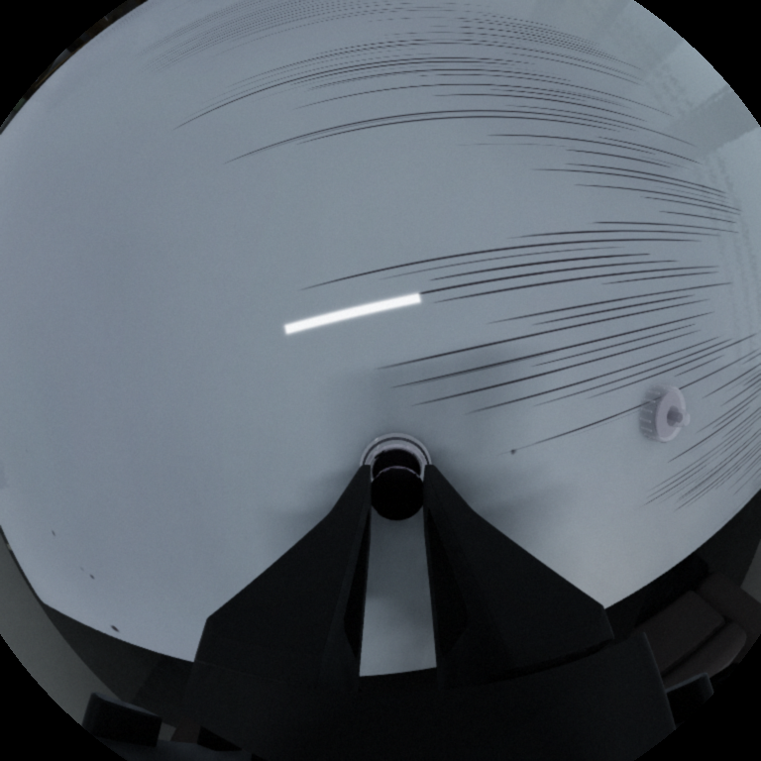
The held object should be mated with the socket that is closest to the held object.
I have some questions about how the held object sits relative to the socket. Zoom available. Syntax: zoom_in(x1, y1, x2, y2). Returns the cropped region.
zoom_in(310, 420, 430, 540)
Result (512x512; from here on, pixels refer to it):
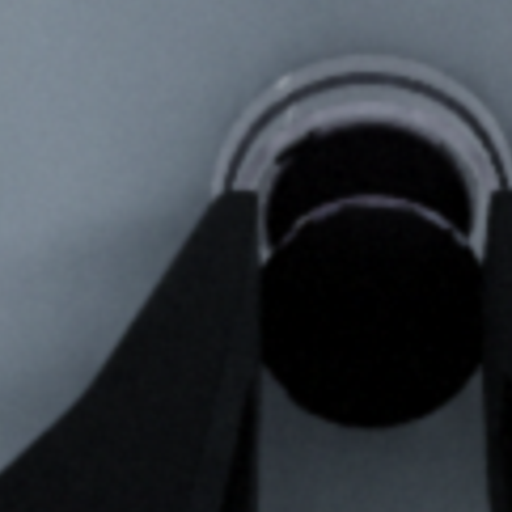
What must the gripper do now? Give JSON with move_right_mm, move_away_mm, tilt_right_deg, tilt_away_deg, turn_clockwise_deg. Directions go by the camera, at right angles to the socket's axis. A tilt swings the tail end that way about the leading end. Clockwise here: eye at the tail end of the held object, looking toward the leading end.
{"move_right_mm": 0.3, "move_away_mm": -2.4, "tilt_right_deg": -1, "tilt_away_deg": 12, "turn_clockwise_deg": 0}
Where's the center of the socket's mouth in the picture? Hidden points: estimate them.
(367, 231)
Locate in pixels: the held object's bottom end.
(371, 309)
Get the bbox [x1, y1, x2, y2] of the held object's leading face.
[253, 194, 488, 418]
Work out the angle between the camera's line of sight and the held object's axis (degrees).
15 degrees
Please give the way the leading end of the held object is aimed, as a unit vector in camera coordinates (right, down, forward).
[0.02, 0.10, 0.99]
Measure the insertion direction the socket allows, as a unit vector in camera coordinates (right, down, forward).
[0.01, -0.10, 0.99]
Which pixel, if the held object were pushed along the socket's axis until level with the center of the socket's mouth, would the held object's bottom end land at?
(366, 255)
